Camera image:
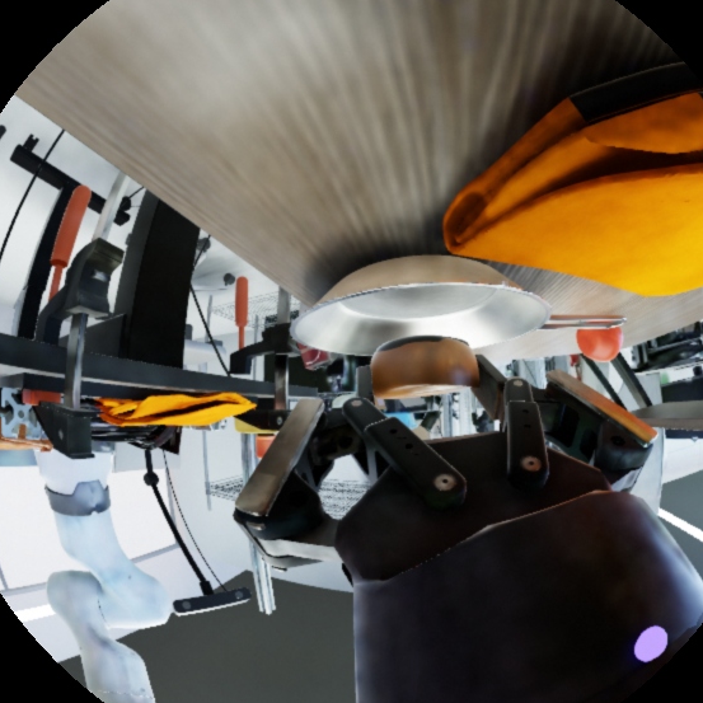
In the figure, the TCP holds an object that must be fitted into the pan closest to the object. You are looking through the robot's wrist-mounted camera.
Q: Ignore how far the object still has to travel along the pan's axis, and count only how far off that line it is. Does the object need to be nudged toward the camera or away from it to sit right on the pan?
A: Toward it
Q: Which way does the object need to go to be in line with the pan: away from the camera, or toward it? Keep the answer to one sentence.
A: It needs to go toward the camera.
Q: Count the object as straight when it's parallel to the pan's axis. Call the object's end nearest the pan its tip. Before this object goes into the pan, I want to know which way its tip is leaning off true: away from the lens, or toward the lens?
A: Away from the lens
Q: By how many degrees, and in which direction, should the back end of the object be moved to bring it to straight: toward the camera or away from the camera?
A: 2°, away from the camera
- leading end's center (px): [421, 343]
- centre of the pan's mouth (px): [421, 333]
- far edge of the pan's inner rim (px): [423, 353]
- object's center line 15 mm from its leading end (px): [424, 369]
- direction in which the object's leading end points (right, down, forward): [-0.05, -0.98, 0.21]
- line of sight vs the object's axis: 77 deg
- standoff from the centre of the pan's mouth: 3 mm
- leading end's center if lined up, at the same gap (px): [422, 339]
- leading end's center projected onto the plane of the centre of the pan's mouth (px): [421, 337]
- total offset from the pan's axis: 10 mm
